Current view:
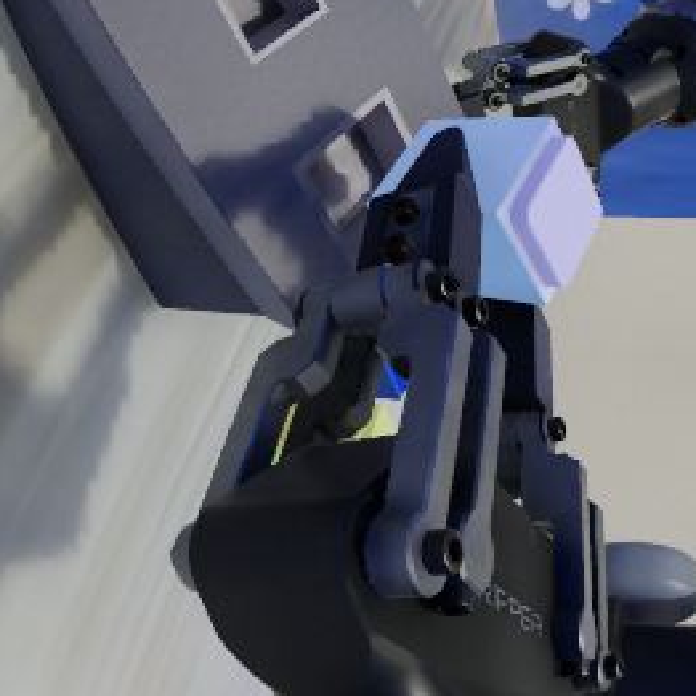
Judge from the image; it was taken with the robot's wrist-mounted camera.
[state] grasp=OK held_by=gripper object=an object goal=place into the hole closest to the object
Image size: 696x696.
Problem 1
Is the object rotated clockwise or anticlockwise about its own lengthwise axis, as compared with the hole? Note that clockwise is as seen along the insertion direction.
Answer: anticlockwise

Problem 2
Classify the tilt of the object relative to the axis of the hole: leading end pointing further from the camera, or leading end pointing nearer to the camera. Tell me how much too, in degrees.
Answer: 6 deg nearer

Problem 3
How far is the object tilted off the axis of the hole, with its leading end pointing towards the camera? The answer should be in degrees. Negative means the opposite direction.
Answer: 6

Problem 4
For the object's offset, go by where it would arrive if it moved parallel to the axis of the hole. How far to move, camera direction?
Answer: 2.1 mm toward the camera.

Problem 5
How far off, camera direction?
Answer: 2.1 mm too far from the camera.

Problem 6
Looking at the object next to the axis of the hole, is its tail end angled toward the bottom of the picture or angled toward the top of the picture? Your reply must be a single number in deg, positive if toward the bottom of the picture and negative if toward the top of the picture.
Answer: -6

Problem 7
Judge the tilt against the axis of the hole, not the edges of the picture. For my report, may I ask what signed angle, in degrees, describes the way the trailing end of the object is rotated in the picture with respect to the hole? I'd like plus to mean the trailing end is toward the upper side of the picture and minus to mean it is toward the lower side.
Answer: +6°

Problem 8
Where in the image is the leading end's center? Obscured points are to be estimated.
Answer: (425, 203)

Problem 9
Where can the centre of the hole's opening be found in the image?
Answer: (369, 179)

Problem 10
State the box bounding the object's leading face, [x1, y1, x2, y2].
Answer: [364, 118, 476, 287]

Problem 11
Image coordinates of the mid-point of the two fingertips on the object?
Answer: (480, 173)

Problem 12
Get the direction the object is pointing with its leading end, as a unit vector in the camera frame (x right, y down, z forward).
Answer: [-0.79, -0.07, 0.61]

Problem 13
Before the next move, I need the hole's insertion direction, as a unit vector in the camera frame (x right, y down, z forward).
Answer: [-0.71, -0.17, 0.69]

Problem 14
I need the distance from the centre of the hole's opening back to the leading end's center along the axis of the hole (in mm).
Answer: 22.6

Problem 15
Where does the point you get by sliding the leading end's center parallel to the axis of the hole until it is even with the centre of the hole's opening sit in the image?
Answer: (372, 192)

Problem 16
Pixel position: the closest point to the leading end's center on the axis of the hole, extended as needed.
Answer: (422, 190)

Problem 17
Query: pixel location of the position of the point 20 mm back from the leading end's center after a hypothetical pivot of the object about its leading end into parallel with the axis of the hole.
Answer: (480, 215)
